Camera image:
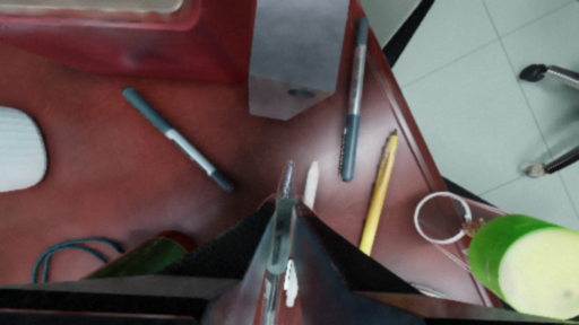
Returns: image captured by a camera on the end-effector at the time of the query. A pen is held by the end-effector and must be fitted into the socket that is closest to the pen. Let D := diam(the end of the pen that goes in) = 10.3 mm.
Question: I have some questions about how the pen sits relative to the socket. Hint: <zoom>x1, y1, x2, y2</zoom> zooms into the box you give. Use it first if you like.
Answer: <zoom>200, 50, 400, 250</zoom>
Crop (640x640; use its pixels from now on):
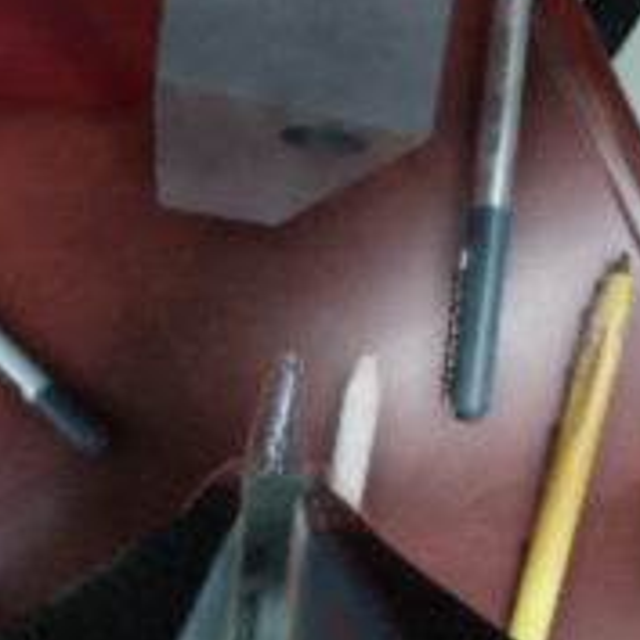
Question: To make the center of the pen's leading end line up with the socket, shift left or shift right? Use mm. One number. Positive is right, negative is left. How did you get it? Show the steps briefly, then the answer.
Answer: Leading end at (290, 352), socket at (323, 141)
Gap along the axis ≈ 29.2 mm
Pushed straight in, it lands at (320, 141)
Its miss has a component of 2.5 px left
Scale that way ≈ 7.37 px/mm
Offset = 2.5 / 7.37 = 0.3 mm
So: 0.3
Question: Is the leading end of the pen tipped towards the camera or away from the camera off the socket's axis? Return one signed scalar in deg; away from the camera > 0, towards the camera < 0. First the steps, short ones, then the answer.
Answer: If it were straight, the pen would be seen about 94° from end-on
It's seen about 100° from end-on
Its back end leans 100 - 94 = 6° away from the camera, so its leading end points towards the camera
So: -6
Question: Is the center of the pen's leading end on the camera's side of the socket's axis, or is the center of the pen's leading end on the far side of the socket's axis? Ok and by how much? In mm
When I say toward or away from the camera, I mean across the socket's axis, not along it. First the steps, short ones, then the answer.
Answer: Leading end at (290, 352), socket at (323, 141)
Gap along the axis ≈ 29.2 mm
Pushed straight in, it lands at (320, 141)
Its miss has a component of 0.2 px away from the camera
Scale that way ≈ 2.15 px/mm
Offset = 0.2 / 2.15 = 0.1 mm
So: Far side, 0.1 mm
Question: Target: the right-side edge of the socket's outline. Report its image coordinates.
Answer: (367, 147)
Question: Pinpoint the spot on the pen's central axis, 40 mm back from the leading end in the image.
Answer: (255, 605)
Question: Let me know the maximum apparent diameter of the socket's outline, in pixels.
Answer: 89 px
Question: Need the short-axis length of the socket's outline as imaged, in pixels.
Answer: 26 px
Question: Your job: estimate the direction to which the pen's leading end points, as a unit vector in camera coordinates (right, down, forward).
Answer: [0.13, -0.97, -0.19]
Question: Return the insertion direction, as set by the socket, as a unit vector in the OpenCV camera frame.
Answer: [0.14, -0.99, -0.09]
